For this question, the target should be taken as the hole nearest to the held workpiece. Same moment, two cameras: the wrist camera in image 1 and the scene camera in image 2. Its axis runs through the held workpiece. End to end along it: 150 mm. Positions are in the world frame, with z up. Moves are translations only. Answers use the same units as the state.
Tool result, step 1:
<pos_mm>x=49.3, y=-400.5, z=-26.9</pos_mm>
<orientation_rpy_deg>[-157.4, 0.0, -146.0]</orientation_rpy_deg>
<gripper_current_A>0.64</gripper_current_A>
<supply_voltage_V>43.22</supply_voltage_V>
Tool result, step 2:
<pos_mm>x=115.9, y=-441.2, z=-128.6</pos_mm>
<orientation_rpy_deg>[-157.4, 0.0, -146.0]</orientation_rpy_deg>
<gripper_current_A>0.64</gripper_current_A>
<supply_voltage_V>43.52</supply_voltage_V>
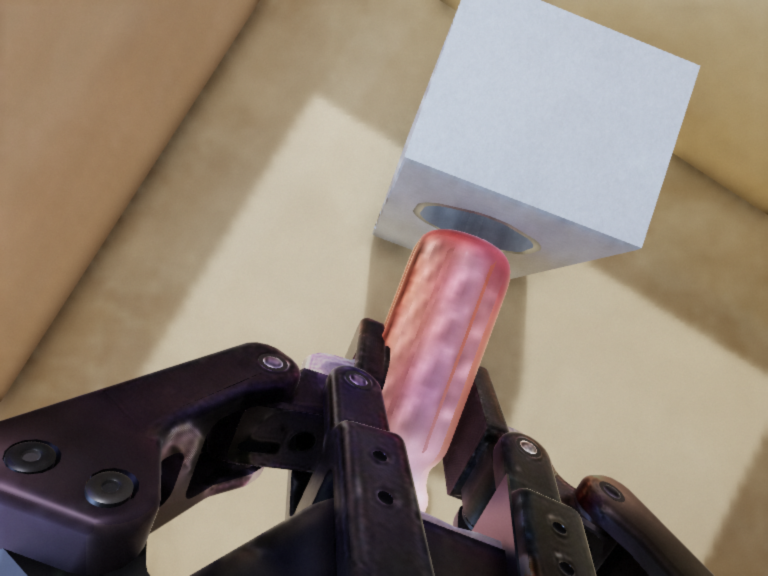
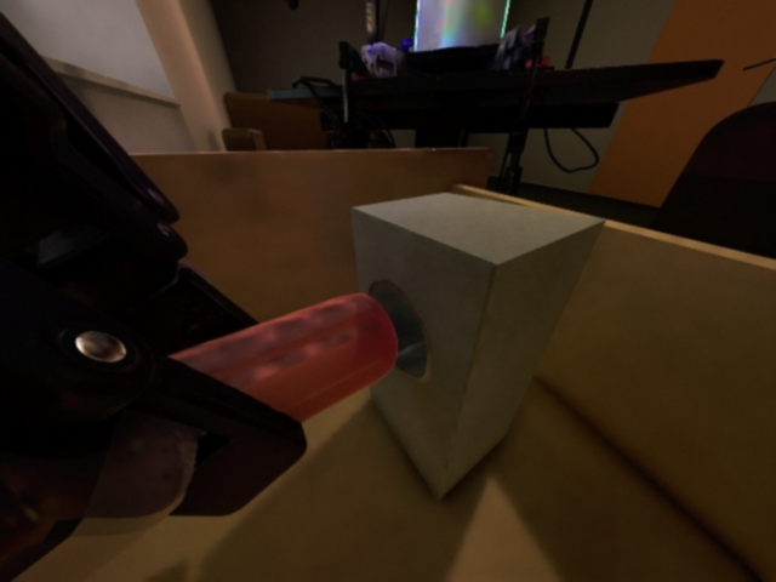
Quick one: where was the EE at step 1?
x=49.3, y=-400.5, z=-26.9

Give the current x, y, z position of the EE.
x=115.9, y=-441.2, z=-128.6
